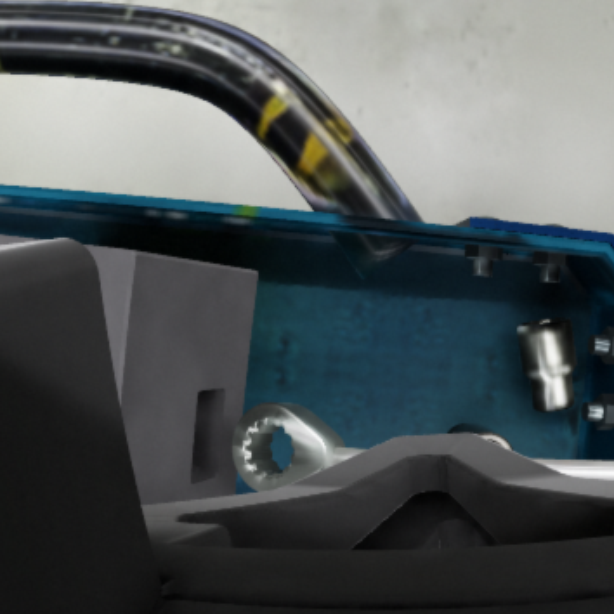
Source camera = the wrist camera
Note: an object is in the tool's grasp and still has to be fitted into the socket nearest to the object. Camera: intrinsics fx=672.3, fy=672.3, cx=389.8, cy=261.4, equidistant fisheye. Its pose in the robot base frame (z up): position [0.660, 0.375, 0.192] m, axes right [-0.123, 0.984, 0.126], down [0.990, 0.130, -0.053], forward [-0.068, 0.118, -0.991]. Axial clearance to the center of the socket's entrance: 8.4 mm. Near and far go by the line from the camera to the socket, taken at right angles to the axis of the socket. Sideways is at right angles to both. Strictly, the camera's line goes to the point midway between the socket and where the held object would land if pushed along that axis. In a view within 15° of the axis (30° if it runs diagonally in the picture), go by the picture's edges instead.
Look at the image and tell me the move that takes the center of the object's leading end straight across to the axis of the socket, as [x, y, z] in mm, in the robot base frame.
[0.2, 0.2, -0.3]

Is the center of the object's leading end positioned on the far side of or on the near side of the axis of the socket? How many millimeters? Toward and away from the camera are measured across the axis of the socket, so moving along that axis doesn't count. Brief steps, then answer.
Leading end at (242, 444), socket at (208, 435)
Gap along the axis ≈ 8.4 mm
Pushed straight in, it lands at (207, 434)
Its miss has a component of 1.0 px to the near side
Scale that way ≈ 2.75 px/mm
Offset = 1.0 / 2.75 = 0.4 mm
Final answer: 0.4 mm to the near side

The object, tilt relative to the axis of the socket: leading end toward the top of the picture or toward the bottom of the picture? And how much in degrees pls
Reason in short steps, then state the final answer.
Leading end at (242, 444)
50 mm back along its center line: (500, 465)
If it were straight, that would be at (502, 499)
The difference has a component of 32.1 px toward the top of the picture
At about 6.05 px/mm, that's 32.1 / 6.05 = 5.3 mm
Its tail end leans asin(5.3 / 50) = 6° that way, so its leading end points toward the bottom of the picture
Final answer: 6 degrees down

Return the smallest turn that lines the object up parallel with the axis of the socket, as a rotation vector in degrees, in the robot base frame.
[-4, 3, -7]

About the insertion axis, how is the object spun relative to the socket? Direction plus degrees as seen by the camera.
CW 7°

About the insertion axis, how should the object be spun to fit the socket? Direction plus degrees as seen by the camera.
CCW 7°

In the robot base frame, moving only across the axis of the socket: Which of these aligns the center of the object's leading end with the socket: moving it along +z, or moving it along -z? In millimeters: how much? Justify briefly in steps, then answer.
Move toward the bottom of the picture ≈ 0.1 mm, along [0.97, -0.12, 0.23]
Move to the far side ≈ 0.4 mm, along [0.26, 0.44, -0.86]
z: 0.1 × 0.23 + 0.4 × -0.86 = -0.3 mm
Final answer: 0.3 mm -z

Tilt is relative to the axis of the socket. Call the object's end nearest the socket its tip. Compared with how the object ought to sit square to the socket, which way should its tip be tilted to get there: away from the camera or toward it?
Toward it

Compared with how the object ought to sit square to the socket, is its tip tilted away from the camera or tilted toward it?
Away from the camera

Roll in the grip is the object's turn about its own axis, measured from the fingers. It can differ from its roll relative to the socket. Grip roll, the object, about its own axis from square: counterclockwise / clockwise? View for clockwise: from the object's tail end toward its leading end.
clockwise

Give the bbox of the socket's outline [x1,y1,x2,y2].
[190, 387, 225, 485]

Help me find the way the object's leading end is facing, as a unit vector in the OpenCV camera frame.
[-0.92, 0.04, 0.40]

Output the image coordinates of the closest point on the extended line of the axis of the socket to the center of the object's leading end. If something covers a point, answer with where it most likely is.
(243, 444)

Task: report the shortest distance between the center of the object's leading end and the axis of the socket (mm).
0.4
